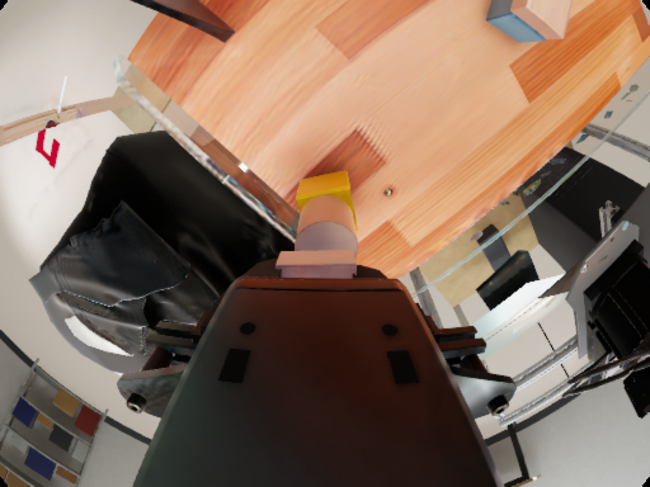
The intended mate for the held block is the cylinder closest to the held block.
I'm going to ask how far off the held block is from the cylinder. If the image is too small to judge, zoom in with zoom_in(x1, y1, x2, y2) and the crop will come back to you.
zoom_in(250, 170, 410, 330)
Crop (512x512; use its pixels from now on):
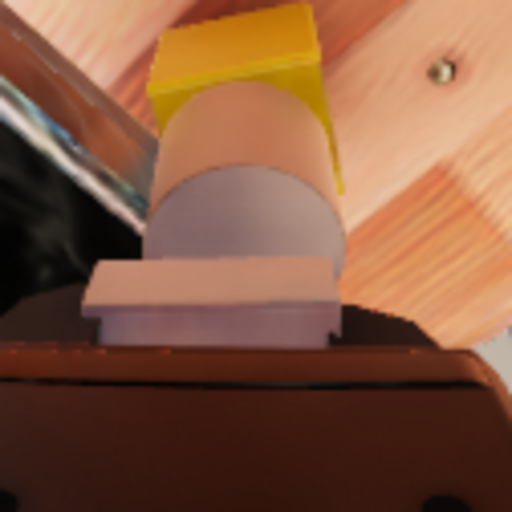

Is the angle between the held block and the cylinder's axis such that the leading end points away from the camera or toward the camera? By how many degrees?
away, 13°

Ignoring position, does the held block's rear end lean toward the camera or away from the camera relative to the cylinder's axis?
toward

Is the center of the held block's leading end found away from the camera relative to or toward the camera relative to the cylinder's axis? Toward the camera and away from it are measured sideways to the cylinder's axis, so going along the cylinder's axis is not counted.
away

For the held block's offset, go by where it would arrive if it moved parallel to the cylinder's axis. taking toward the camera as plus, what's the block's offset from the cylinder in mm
-8 mm

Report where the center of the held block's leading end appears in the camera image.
[216, 359]

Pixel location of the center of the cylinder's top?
[244, 255]

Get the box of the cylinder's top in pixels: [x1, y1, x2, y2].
[141, 164, 346, 336]

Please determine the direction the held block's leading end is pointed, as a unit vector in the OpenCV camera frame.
[-0.01, -0.33, 0.94]

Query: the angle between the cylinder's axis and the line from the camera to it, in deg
33°

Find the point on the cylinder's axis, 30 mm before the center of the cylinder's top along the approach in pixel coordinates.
[243, 401]

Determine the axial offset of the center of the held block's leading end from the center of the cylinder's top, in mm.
14 mm

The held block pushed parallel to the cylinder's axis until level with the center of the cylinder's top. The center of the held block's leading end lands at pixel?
[218, 299]
